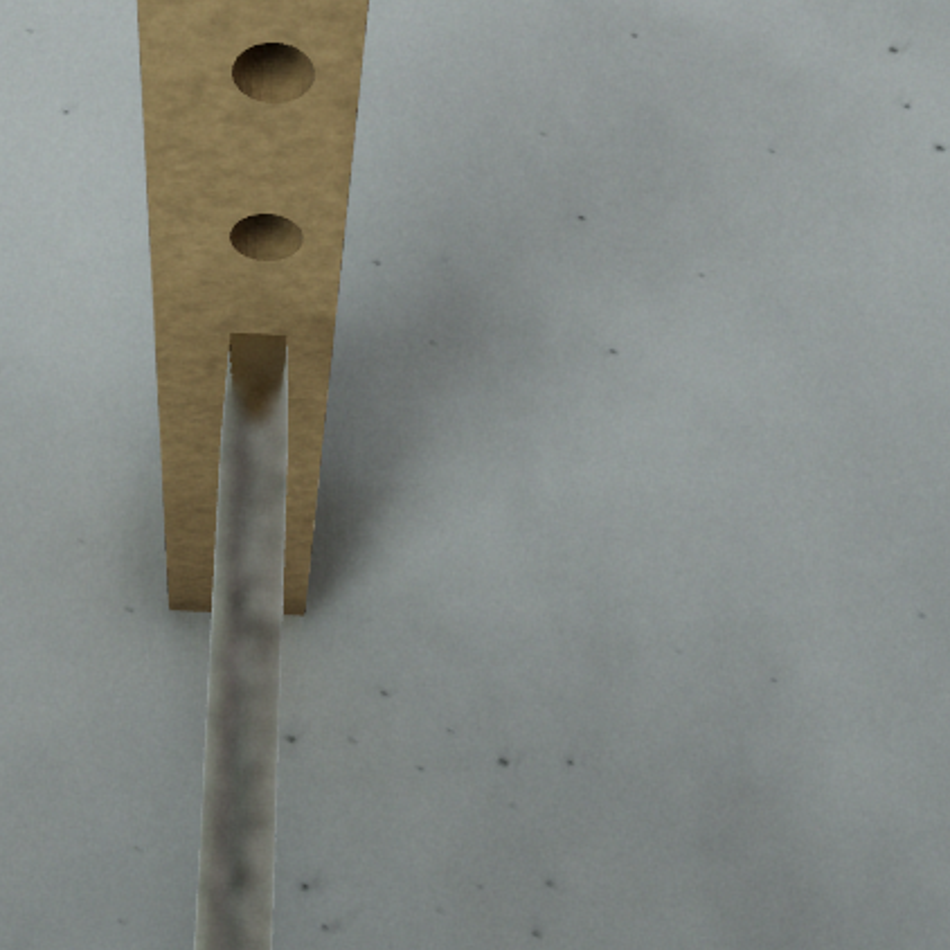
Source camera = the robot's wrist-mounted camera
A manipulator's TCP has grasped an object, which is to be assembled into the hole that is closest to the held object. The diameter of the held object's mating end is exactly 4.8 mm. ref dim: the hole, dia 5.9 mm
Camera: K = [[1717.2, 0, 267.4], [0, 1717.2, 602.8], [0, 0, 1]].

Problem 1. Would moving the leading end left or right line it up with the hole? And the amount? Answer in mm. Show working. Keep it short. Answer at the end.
Leading end at [258, 336], hole at [266, 237]
Gap along the axis ≈ 13.0 mm
Pushed straight in, it lands at [264, 199]
Its miss has a component of 3.9 px left
Scale that way ≈ 12.72 px/mm
Offset = 3.9 / 12.72 = 0.3 mm
=> Right, 0.3 mm
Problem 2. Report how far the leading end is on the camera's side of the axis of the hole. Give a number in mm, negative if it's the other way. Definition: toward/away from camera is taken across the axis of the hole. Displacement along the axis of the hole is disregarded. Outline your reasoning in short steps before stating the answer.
Leading end at [258, 336], hole at [266, 237]
Gap along the axis ≈ 13.0 mm
Pushed straight in, it lands at [264, 199]
Its miss has a component of 38.6 px closer to the camera
Scale that way ≈ 8.33 px/mm
Offset = 38.6 / 8.33 = 4.6 mm
=> 4.6
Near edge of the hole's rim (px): [267, 213]
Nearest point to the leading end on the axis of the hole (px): [261, 372]
